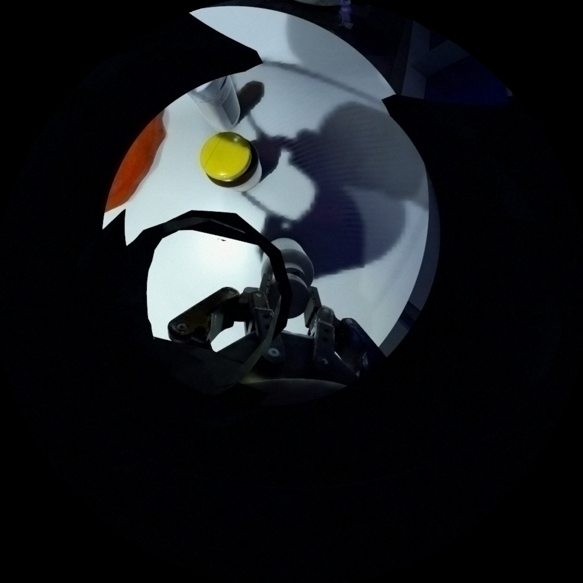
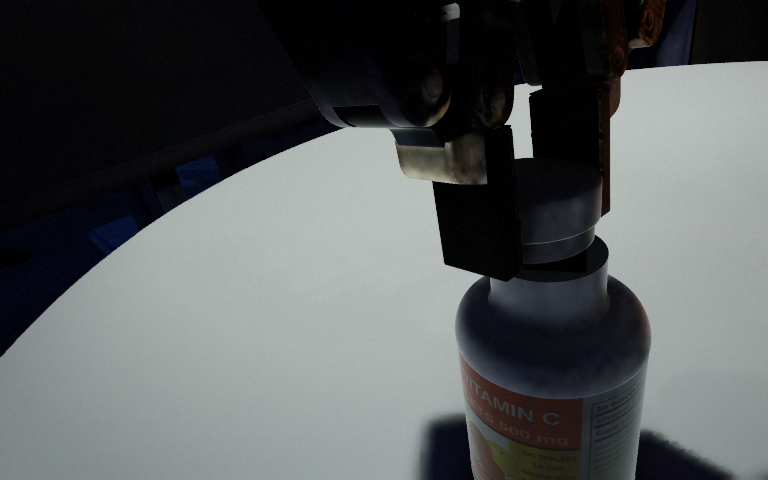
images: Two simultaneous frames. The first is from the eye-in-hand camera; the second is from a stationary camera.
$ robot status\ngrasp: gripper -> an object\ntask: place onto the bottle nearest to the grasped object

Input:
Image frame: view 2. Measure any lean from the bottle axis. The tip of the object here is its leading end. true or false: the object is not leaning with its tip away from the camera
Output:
true

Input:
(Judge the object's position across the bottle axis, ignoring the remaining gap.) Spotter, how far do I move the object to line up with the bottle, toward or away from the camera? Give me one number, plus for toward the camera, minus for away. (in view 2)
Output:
+5.0 mm

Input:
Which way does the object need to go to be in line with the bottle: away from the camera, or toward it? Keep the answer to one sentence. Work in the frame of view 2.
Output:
It needs to go toward the camera.

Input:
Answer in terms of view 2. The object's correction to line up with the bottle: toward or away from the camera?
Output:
Toward

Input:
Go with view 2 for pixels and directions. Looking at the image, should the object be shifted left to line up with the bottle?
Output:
No

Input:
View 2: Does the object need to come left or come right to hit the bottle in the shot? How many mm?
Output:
Right, 5.3 mm
